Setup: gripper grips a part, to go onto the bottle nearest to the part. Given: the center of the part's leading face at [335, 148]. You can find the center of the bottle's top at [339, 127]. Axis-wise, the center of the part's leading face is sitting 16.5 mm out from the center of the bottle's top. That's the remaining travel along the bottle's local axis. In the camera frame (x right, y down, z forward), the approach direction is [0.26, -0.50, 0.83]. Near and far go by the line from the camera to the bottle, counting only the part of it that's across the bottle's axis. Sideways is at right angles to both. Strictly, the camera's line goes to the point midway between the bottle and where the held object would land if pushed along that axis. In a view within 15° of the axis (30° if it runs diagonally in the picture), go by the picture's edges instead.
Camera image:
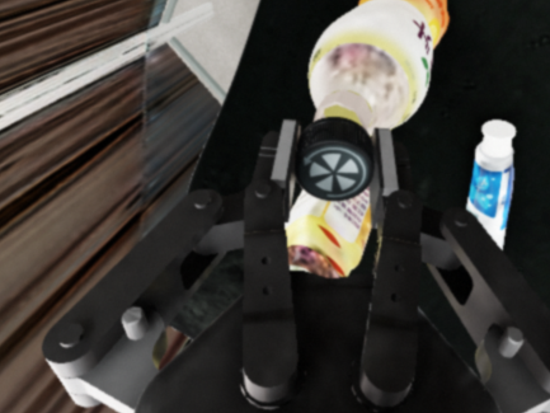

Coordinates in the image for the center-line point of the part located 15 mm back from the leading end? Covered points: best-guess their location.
[334, 171]
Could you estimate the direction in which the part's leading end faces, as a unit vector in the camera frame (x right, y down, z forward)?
[-0.01, -0.55, 0.84]
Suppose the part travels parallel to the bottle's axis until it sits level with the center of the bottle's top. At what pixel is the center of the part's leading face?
[346, 128]
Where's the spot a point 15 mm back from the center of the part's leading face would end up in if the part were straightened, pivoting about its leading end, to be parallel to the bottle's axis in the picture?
[323, 169]
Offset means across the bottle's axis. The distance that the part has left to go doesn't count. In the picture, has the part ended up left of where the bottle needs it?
No
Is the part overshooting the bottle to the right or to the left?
right
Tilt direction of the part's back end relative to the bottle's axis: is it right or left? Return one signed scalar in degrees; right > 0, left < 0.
15
